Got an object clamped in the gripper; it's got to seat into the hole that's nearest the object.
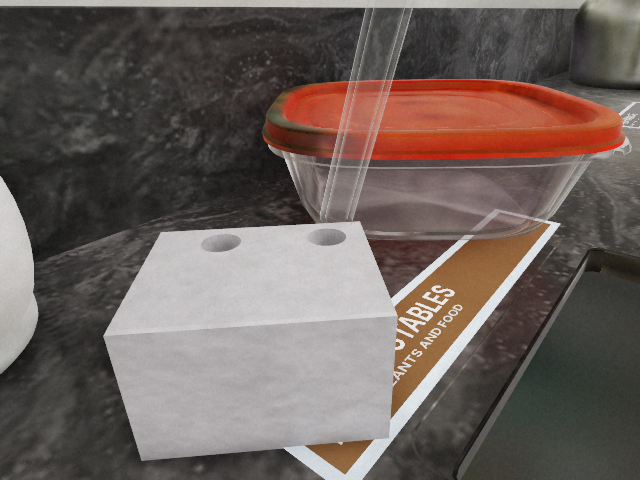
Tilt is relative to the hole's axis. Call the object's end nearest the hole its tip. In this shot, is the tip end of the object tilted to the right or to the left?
It's tilted to the left.
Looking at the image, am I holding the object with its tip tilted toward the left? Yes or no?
Yes
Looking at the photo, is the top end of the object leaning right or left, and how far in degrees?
Right, 12°
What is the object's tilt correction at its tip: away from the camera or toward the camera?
The tip needs 12° toward the camera.
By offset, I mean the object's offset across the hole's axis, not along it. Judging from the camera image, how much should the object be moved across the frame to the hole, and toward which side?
2.8 mm toward the left
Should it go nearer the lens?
Yes
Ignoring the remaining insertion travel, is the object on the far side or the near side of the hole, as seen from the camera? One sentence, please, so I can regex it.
It is on the far side.
